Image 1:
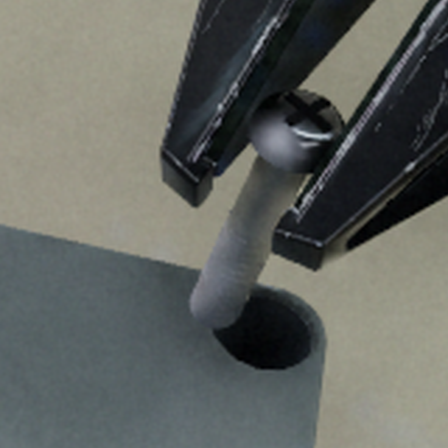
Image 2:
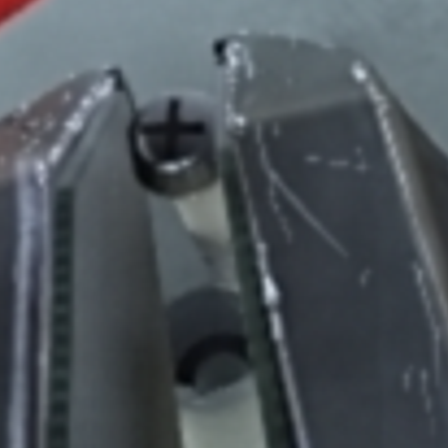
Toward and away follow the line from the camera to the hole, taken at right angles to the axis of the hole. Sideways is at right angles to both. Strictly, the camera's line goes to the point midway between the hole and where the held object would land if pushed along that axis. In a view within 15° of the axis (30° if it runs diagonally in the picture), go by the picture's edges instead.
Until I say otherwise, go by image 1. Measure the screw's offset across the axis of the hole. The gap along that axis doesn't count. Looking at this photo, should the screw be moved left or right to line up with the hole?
It should be moved right.
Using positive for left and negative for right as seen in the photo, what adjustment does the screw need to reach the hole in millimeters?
-4 mm
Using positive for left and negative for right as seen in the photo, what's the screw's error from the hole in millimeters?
+4 mm
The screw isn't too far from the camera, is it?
No, it isn't.
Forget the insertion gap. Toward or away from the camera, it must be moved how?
Away from the camera
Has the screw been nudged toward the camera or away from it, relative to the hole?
Toward it
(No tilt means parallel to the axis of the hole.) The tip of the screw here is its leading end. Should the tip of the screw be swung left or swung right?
It should be swung right.
